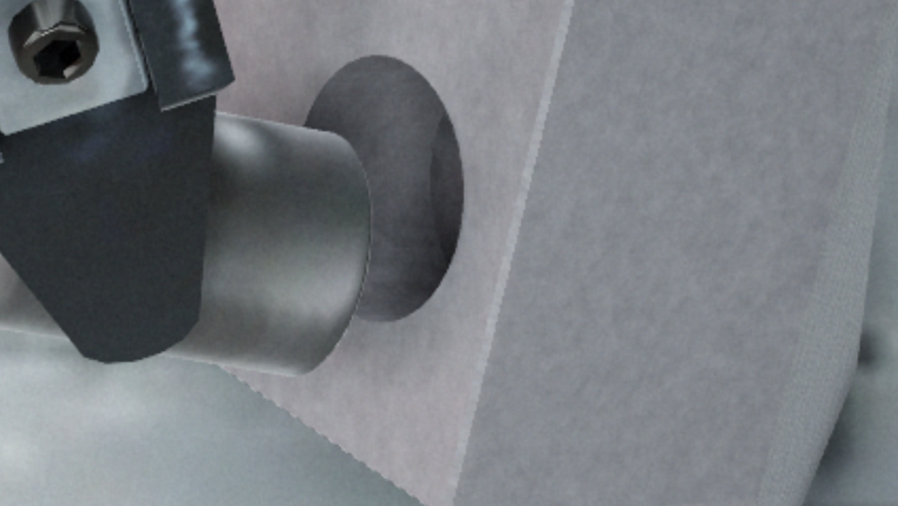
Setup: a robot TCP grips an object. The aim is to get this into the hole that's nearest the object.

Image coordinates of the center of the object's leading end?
(317, 255)
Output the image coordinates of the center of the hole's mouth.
(377, 188)
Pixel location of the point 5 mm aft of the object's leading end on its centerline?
(252, 244)
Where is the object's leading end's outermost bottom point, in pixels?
(300, 378)
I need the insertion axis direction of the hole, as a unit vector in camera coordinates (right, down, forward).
[0.78, -0.02, 0.63]
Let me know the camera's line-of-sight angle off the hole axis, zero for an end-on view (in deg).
50.9 degrees
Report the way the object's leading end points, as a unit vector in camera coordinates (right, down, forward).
[0.88, 0.16, 0.45]
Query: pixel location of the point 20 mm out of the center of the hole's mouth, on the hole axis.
(148, 194)
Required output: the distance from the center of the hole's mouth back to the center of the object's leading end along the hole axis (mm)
7.2 mm
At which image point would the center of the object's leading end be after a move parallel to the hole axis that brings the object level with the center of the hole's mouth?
(398, 253)
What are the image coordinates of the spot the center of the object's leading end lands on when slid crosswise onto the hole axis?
(296, 191)
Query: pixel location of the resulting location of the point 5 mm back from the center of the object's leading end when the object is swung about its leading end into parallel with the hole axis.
(259, 257)
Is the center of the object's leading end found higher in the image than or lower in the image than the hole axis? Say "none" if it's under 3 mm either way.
lower
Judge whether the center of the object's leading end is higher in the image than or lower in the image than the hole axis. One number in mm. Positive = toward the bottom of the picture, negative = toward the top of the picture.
4.5
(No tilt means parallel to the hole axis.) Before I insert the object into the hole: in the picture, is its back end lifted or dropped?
Lifted
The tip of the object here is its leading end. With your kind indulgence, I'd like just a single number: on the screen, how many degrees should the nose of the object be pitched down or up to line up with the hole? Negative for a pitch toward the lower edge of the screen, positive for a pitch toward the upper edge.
+10.5°
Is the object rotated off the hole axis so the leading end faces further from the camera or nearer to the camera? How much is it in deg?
nearer, 11.5 degrees
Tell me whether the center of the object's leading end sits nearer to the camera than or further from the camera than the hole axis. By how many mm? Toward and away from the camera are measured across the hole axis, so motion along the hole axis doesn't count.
nearer, 2.1 mm
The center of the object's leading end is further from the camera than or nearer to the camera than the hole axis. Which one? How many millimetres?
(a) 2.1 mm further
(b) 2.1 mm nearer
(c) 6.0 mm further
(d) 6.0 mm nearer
b
